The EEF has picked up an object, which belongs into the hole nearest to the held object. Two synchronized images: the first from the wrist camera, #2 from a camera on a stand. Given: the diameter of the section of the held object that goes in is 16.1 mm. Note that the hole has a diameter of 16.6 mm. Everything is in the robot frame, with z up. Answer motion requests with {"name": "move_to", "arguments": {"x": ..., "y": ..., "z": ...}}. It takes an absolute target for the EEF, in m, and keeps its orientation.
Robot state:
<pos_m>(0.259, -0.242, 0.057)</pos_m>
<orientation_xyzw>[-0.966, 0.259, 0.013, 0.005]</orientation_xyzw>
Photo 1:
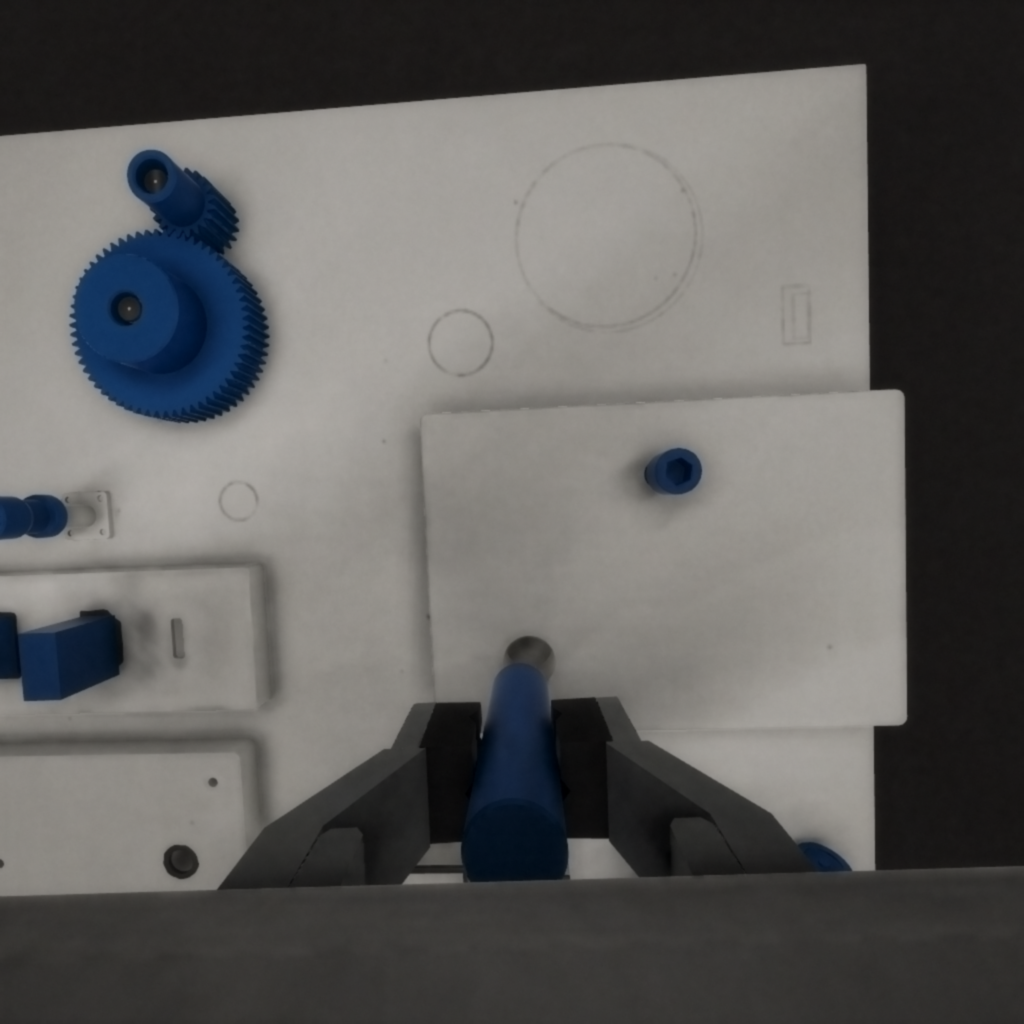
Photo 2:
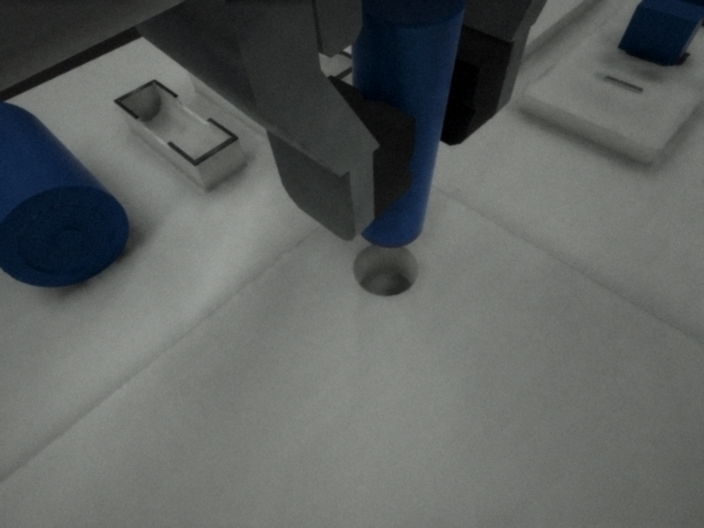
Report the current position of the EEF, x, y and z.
(0.259, -0.242, 0.057)
